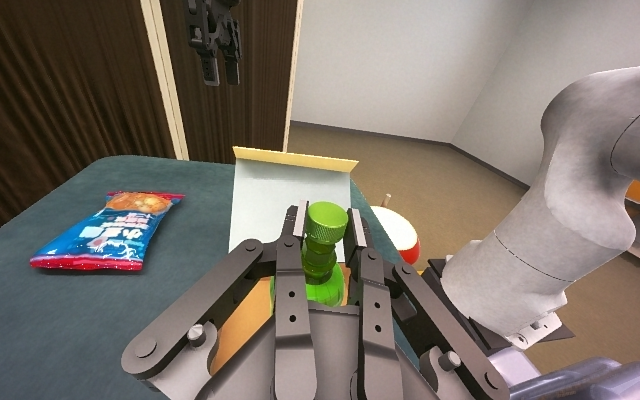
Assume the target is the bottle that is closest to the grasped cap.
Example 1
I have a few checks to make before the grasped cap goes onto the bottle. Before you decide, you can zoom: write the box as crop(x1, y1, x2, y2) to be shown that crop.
crop(250, 190, 350, 290)
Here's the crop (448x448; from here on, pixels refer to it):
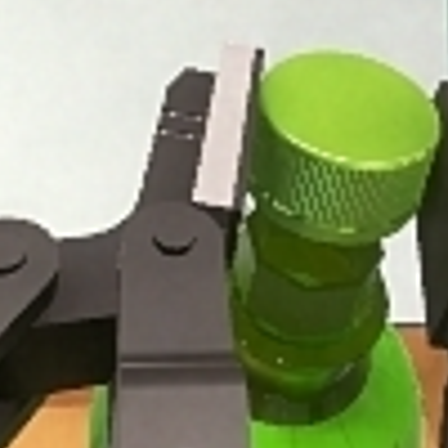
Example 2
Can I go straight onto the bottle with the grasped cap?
Not yet. Shift the grasped cap 2 mm to the near side. Then guide it straight on.
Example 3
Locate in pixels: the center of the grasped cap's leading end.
(330, 176)
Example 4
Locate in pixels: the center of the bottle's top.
(315, 235)
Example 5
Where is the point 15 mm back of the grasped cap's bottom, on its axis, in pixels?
(350, 106)
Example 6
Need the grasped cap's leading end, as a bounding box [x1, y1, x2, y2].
[240, 117, 419, 245]
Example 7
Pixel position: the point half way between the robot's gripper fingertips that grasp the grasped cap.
(341, 131)
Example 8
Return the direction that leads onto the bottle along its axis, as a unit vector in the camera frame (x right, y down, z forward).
[-0.20, 0.80, 0.57]
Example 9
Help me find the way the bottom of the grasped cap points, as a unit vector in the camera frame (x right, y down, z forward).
[-0.19, 0.81, 0.55]
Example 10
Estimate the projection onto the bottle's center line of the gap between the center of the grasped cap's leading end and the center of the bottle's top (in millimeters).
13 mm
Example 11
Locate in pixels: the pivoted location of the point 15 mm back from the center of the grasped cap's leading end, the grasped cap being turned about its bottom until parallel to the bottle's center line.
(350, 108)
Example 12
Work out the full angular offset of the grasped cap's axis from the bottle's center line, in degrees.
1°
